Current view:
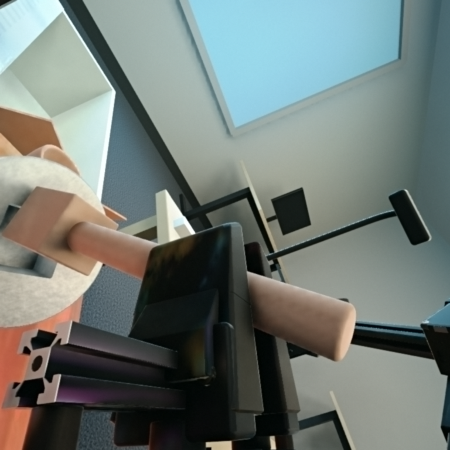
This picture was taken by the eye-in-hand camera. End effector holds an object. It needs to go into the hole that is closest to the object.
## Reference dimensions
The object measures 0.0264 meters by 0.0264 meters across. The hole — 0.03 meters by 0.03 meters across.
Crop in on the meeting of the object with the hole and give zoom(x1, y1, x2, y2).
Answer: zoom(0, 130, 210, 340)
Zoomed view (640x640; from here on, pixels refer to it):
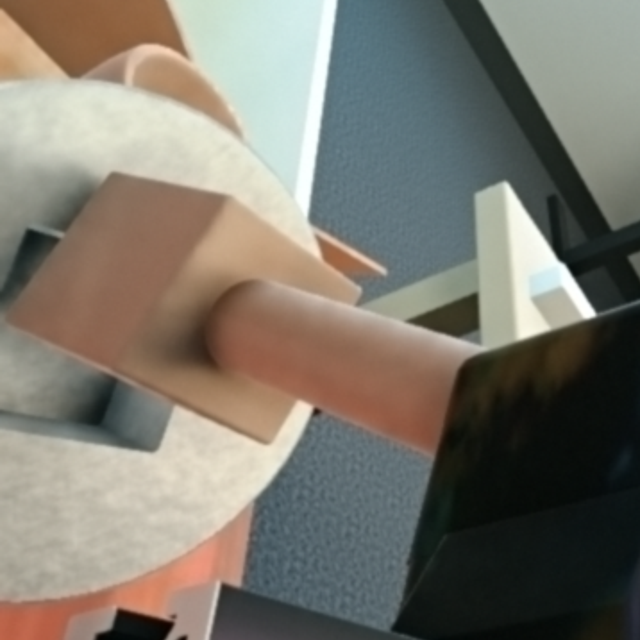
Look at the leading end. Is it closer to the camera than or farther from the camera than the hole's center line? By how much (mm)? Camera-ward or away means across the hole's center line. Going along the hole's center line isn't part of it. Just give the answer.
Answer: Farther, 0.1 mm
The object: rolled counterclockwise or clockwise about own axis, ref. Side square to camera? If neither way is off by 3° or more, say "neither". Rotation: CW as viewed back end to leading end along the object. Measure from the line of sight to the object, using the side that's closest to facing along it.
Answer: Clockwise
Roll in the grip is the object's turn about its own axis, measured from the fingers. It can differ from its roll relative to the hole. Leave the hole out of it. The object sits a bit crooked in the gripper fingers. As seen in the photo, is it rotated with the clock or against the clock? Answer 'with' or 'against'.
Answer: with
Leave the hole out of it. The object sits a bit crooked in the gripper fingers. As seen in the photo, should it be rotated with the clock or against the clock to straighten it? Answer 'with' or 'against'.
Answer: against
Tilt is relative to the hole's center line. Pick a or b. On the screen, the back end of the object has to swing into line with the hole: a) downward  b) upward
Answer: b
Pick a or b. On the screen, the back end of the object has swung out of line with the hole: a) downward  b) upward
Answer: a
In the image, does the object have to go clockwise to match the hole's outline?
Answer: No.
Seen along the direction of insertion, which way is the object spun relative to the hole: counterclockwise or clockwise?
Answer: It's spun clockwise.
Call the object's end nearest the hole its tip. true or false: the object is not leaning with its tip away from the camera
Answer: true
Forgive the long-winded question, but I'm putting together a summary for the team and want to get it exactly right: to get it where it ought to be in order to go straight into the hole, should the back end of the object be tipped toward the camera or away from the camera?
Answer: Toward
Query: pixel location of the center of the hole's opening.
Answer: (97, 345)
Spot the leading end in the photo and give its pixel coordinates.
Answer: (133, 286)
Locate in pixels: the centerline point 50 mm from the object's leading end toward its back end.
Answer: (328, 351)
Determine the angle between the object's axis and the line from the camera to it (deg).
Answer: 28°
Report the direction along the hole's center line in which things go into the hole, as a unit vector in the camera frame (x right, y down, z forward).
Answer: [-0.79, -0.11, 0.61]
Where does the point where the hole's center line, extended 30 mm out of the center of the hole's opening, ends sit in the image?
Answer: (188, 377)
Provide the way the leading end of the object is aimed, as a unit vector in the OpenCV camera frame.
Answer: [-0.81, -0.17, 0.56]
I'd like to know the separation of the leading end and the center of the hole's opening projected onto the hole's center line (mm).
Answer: 3.5 mm
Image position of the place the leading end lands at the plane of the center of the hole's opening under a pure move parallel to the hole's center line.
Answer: (123, 283)
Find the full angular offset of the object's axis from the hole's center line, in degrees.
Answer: 5°
